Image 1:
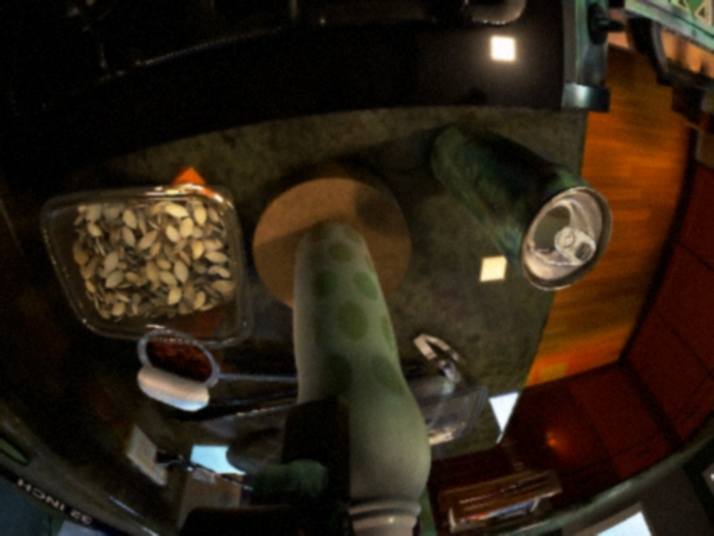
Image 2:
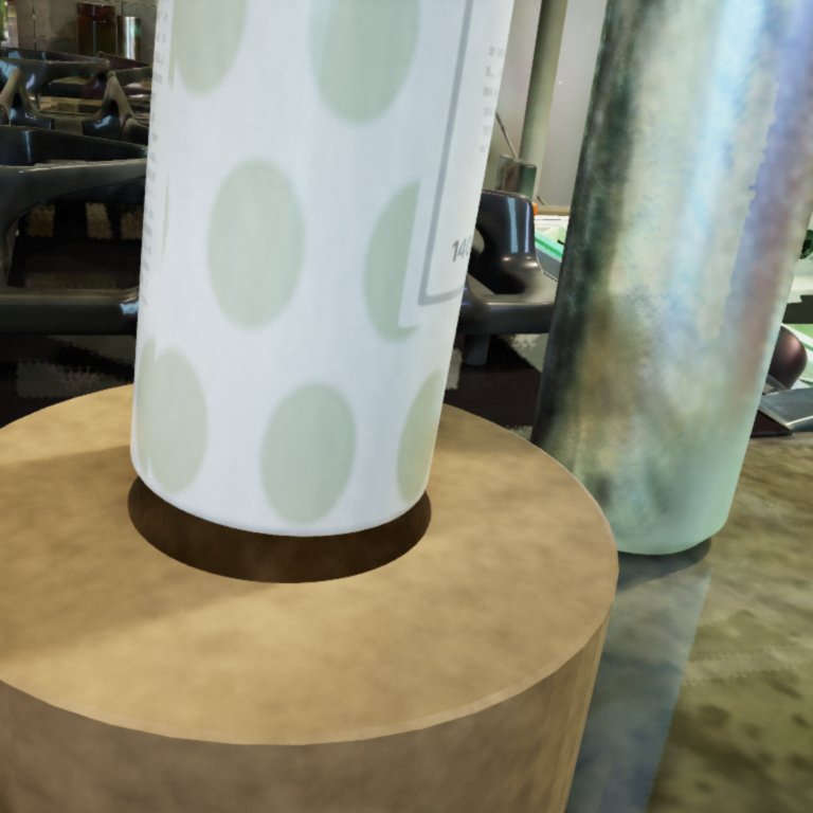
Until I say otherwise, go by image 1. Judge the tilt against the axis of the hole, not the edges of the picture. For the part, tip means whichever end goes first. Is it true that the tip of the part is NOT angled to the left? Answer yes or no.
no

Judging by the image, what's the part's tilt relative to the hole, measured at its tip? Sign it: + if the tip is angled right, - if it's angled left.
-3°

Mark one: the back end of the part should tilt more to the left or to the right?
left

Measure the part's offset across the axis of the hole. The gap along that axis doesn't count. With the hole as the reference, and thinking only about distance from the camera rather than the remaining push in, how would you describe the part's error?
Closer to the camera than the target
